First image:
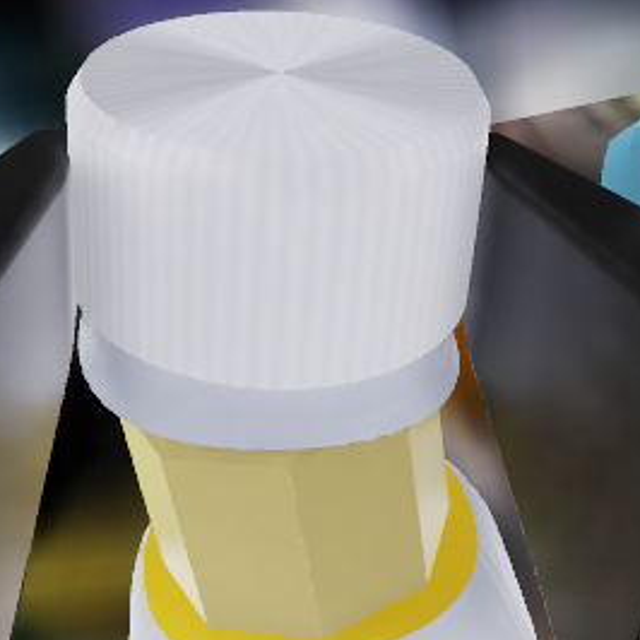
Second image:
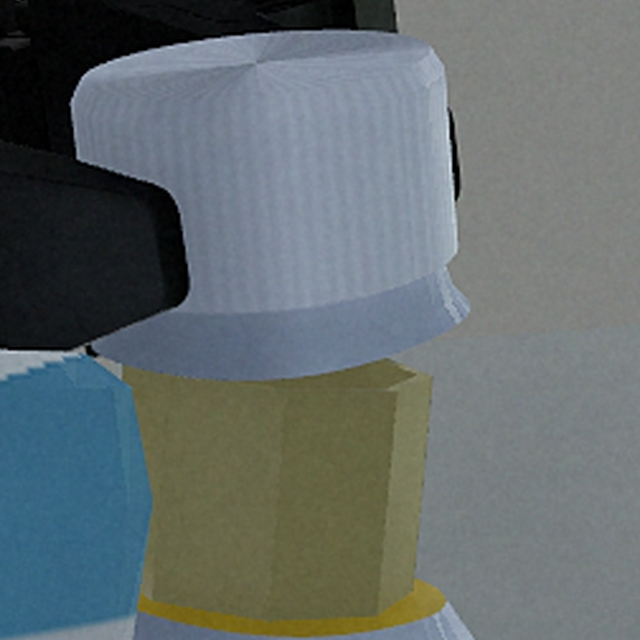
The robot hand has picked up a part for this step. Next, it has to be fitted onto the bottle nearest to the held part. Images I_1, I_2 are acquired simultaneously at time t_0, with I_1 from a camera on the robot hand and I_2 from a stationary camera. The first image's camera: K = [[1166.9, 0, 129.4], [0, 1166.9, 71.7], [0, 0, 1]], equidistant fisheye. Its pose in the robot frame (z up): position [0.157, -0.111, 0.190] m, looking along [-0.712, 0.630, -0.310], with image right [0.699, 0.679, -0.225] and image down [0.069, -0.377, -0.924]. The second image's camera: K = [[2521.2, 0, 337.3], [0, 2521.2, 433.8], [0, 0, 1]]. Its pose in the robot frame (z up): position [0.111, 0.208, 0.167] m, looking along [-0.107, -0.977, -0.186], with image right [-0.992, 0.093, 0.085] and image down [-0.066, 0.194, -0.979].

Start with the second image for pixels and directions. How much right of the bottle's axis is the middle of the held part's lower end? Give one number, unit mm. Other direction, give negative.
0
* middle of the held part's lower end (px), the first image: (267, 330)
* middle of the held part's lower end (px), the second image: (280, 322)

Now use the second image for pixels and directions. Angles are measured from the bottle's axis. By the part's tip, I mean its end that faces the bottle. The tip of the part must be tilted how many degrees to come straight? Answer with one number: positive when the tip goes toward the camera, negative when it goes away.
+7.9°

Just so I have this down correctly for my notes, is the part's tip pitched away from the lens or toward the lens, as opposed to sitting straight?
Away
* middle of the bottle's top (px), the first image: (271, 368)
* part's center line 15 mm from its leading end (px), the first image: (274, 191)
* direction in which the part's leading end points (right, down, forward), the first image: [0.01, 0.93, 0.36]
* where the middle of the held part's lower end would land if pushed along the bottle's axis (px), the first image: (275, 367)
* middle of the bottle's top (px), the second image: (279, 364)

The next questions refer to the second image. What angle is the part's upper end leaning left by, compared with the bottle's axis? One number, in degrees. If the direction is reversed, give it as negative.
9.9

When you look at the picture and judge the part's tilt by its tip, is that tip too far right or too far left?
The tip is too far right.
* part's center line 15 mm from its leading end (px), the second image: (266, 177)
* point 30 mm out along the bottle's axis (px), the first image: (211, 84)
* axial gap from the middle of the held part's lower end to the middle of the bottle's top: 4 mm
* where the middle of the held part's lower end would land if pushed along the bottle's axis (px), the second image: (277, 364)

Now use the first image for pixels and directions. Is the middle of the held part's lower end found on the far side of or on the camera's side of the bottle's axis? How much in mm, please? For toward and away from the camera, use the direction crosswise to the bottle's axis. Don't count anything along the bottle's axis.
0 mm

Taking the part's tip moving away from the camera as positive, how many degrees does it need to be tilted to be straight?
-2.4°

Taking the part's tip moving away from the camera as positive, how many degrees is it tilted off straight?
2.4°
